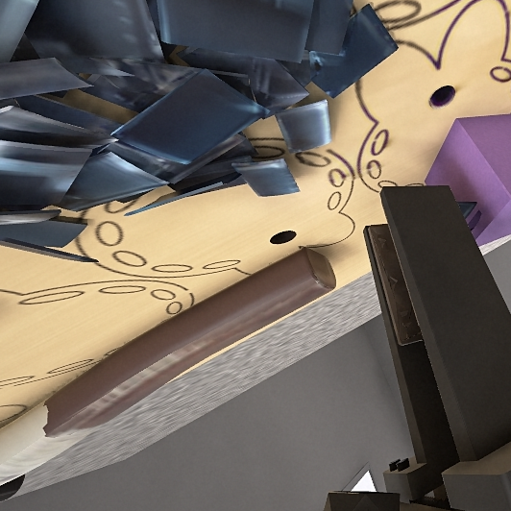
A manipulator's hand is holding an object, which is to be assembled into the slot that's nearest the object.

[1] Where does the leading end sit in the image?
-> (468, 213)
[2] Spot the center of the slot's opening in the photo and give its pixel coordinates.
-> (472, 224)
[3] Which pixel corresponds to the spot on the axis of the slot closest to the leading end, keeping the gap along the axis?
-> (469, 225)
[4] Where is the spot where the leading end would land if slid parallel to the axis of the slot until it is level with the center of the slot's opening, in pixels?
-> (471, 212)
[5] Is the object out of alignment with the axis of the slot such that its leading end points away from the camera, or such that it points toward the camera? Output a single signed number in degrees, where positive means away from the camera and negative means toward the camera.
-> -4
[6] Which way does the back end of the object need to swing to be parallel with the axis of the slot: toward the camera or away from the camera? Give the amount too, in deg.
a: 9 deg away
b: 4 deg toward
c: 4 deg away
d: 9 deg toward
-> b
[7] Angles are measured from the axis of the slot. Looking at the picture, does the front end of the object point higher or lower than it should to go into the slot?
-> lower
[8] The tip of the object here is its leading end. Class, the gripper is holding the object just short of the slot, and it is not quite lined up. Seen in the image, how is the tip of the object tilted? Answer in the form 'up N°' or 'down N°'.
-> down 14°
